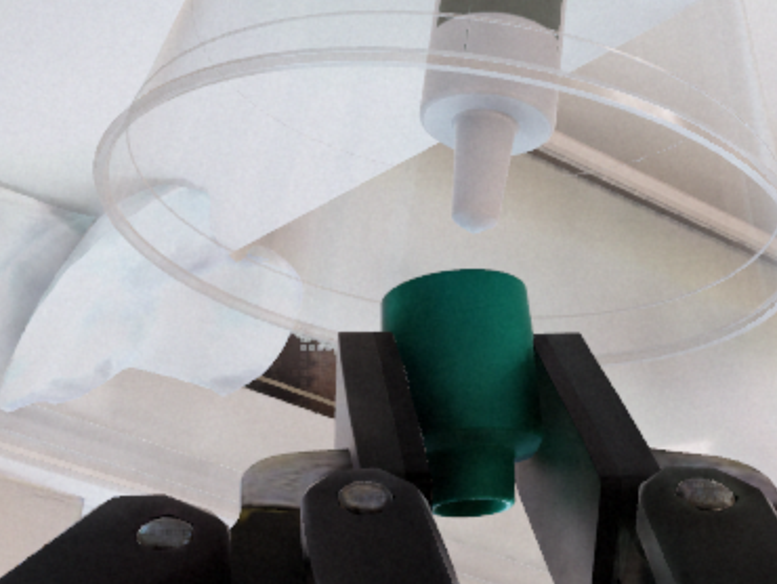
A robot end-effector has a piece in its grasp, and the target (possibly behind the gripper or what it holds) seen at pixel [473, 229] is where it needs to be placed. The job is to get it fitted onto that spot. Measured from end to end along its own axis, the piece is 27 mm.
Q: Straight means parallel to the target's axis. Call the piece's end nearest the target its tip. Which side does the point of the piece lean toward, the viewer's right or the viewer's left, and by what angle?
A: The viewer's left, 10.9°
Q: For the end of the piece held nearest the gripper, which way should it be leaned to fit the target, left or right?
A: left
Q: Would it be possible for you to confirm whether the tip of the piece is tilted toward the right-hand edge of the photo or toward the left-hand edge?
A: It is tilted toward the left-hand edge.
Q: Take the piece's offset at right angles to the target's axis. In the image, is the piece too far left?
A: Yes
